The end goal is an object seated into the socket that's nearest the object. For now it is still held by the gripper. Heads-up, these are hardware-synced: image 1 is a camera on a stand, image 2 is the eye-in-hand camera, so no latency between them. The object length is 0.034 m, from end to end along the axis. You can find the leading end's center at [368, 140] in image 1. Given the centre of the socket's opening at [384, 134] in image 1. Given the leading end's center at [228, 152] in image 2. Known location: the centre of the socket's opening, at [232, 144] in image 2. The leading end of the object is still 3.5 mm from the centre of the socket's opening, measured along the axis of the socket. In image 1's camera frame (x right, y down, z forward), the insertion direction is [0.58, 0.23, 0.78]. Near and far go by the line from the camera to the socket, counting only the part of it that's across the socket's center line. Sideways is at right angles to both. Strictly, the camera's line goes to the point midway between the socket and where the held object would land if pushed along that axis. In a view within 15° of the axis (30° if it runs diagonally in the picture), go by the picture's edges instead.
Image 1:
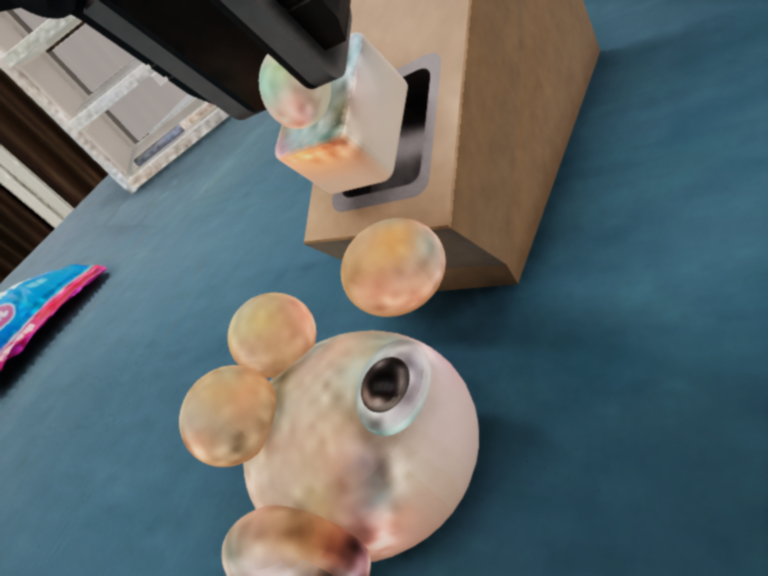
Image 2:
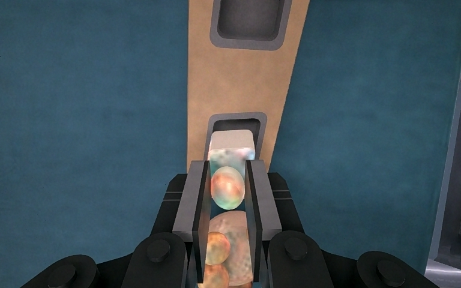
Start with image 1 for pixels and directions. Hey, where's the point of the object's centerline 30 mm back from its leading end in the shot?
[282, 67]
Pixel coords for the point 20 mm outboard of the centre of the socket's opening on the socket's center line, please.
[333, 94]
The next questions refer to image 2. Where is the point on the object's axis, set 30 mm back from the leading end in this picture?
[227, 190]
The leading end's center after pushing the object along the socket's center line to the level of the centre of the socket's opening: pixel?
[228, 148]
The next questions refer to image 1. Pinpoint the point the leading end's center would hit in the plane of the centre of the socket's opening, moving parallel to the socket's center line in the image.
[376, 146]
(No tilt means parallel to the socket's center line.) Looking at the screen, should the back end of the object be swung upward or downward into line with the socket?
downward
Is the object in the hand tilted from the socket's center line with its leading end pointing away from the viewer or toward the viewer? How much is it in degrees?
toward, 3°
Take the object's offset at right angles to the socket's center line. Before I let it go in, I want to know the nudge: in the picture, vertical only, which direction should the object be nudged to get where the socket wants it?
Up
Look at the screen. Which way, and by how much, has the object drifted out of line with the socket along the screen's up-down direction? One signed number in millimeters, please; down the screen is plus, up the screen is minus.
+3.5 mm
